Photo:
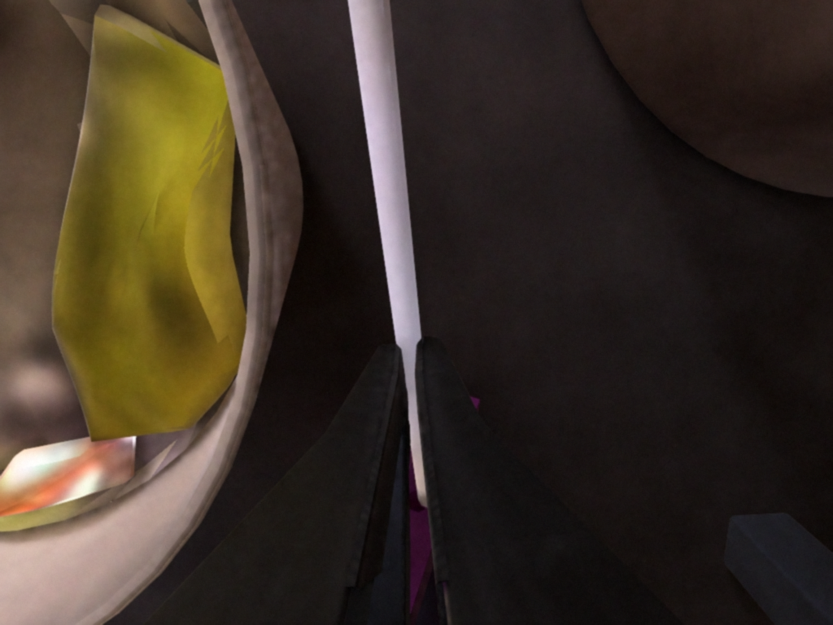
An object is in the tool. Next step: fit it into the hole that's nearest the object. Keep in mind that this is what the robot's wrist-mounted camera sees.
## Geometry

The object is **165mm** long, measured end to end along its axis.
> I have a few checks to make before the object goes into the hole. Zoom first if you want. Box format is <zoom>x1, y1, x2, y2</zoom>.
<zoom>380, 440, 480, 540</zoom>
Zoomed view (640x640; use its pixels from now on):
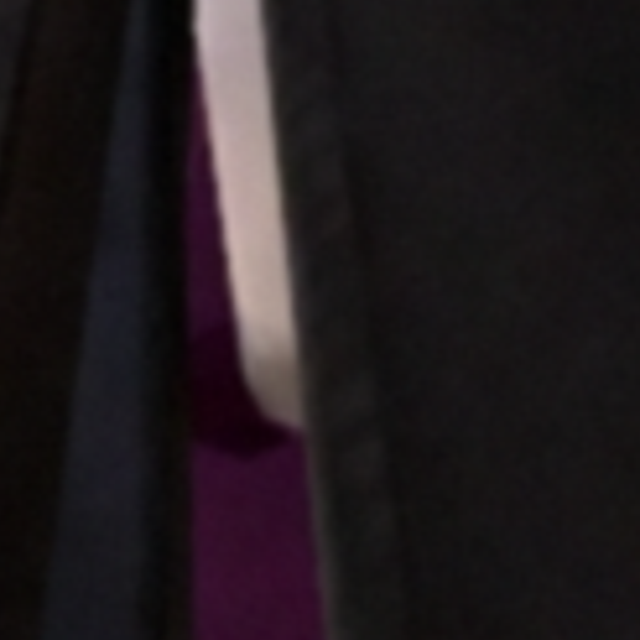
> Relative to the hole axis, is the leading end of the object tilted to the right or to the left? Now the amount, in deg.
Hard to tell from this view: probably between 1° left and 30° right. I'd look again from closer, or from another side.
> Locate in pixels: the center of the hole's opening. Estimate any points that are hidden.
(242, 386)
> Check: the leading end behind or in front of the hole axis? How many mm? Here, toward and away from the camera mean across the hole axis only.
In front, 1.2 mm
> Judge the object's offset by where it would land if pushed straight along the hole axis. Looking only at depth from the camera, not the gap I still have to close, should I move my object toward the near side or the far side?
Toward the far side.
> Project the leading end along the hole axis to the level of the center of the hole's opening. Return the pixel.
(303, 410)
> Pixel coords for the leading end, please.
(304, 378)
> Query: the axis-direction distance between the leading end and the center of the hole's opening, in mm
4.3 mm
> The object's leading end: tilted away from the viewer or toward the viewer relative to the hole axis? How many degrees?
Hard to tell from this view: somewhere between 25° toward and 5° away. A closer look or another angle would help.
